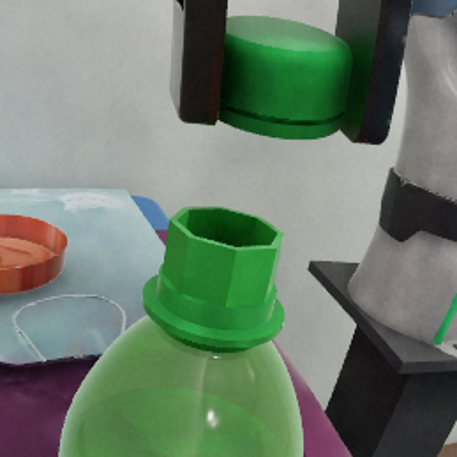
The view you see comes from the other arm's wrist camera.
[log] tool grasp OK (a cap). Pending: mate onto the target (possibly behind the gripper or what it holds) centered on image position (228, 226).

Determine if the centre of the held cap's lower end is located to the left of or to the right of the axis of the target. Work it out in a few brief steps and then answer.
Bottom at (271, 107), target at (228, 226)
Gap along the axis ≈ 24.7 mm
Pushed straight on, it lands at (252, 218)
Its miss has a component of 22.8 px right
Scale that way ≈ 4.69 px/mm
Offset = 22.8 / 4.69 = 4.9 mm
=> Right
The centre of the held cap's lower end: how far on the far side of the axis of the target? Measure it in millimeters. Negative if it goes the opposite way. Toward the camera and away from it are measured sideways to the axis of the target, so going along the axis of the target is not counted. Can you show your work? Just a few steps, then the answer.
Bottom at (271, 107), target at (228, 226)
Gap along the axis ≈ 24.7 mm
Pushed straight on, it lands at (252, 218)
Its miss has a component of 12.8 px to the far side
Scale that way ≈ 1.55 px/mm
Offset = 12.8 / 1.55 = 8.3 mm
=> 8.3
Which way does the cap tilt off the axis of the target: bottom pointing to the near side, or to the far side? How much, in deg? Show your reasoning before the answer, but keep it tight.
If it were straight, the cap would be seen about 82° from end-on
It's seen about 68° from end-on
Its upper end leans 82 - 68 = 14° to the near side, so its bottom points to the far side
=> Far side, 14°
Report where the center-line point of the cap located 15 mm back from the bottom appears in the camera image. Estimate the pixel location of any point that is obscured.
(279, 38)
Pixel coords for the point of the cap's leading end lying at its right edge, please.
(341, 121)
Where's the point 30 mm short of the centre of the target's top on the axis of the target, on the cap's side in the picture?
(249, 81)
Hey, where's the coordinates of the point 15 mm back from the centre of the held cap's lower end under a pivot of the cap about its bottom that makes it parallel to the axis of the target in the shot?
(280, 36)
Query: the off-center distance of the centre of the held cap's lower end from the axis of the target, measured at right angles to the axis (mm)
9.6 mm
